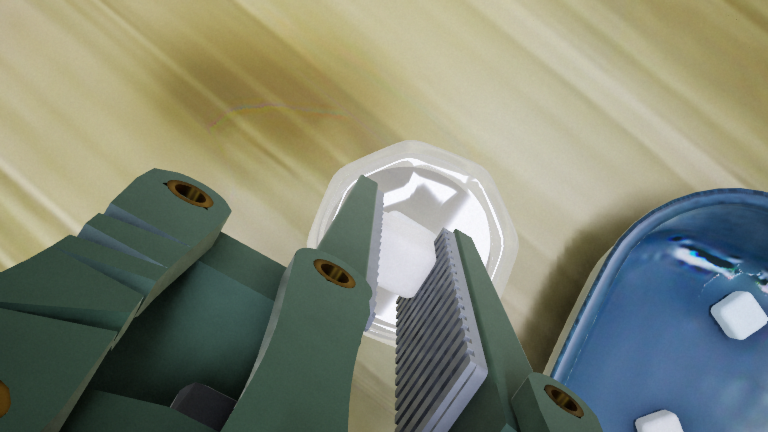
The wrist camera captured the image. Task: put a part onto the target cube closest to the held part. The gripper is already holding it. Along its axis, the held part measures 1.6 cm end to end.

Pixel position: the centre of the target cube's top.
(401, 246)

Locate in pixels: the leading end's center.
(395, 242)

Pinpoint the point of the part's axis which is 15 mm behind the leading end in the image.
(394, 264)

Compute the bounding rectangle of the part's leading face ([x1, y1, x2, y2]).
[354, 205, 436, 277]

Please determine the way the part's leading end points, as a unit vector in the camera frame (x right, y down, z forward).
[0.03, -0.29, 0.96]

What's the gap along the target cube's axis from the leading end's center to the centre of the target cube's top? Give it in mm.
Can't tell exactly from nearly end-on: probably 17 to 37 mm. A look from the side would help.

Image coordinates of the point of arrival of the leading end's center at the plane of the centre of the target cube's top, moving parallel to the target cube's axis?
(394, 245)

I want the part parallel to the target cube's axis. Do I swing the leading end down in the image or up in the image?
down

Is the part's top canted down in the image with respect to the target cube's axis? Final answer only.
yes

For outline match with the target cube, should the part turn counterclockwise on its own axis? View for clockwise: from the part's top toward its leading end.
no

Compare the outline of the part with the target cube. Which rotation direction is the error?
Counterclockwise

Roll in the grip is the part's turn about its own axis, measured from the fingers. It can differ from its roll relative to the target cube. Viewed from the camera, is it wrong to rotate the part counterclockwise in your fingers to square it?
Yes
